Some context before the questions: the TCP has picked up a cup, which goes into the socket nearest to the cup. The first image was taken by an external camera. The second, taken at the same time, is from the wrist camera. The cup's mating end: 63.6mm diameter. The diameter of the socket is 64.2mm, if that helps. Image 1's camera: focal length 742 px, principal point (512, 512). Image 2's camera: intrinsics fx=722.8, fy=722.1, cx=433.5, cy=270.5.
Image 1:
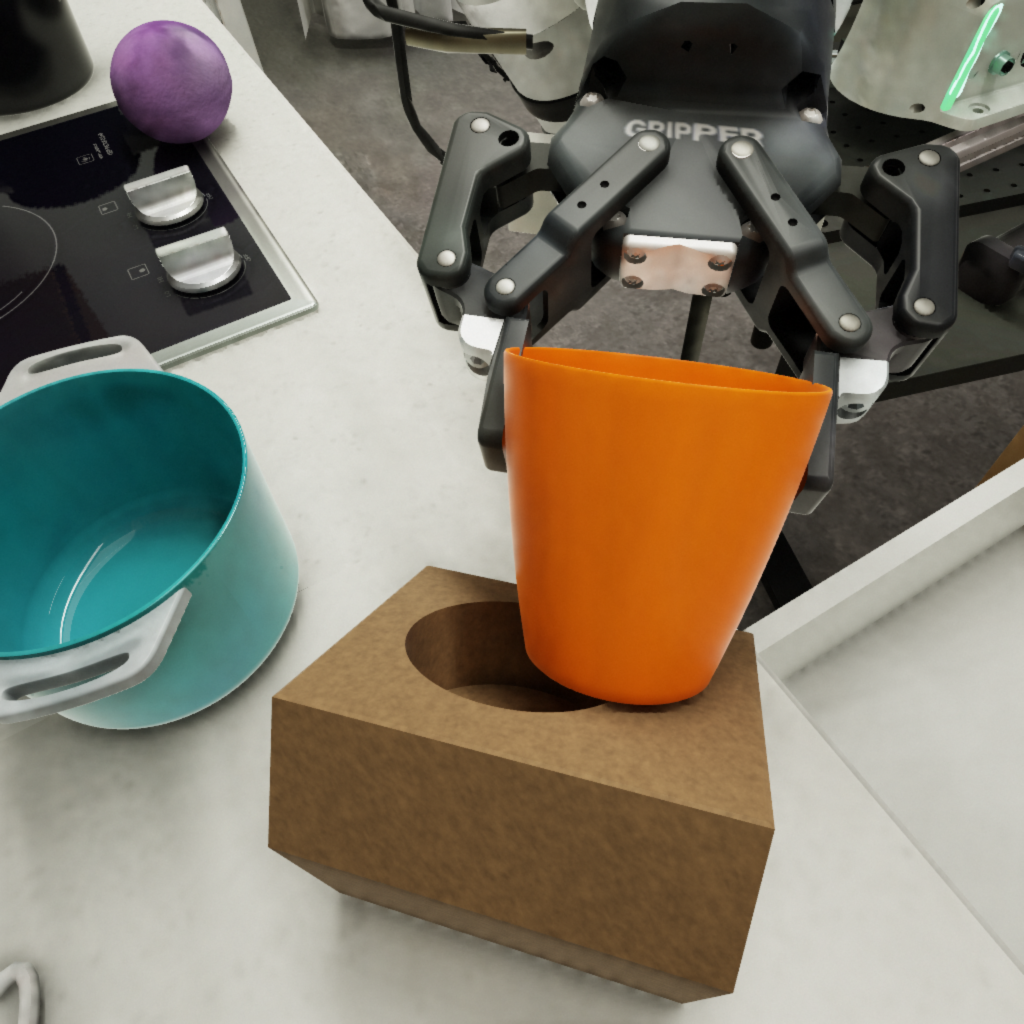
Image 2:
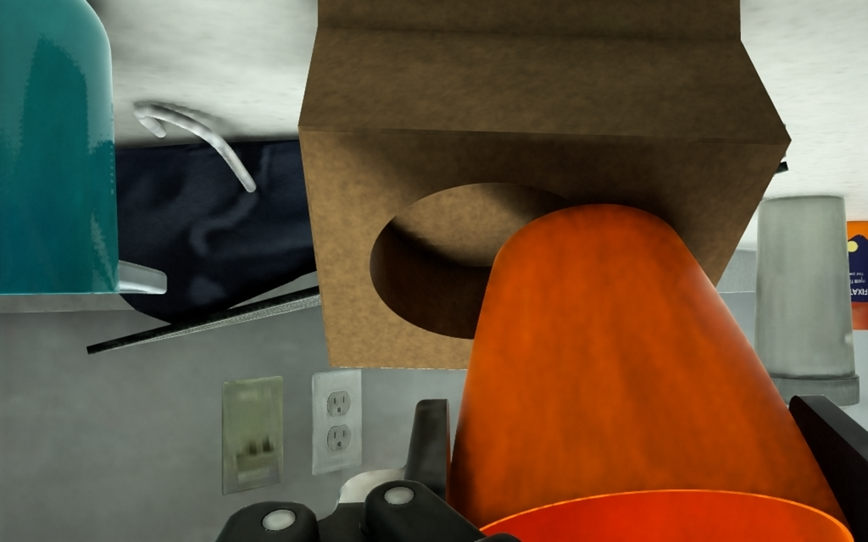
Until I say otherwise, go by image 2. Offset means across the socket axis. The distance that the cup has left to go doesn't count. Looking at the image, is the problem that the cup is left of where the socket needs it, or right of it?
It's right of it.
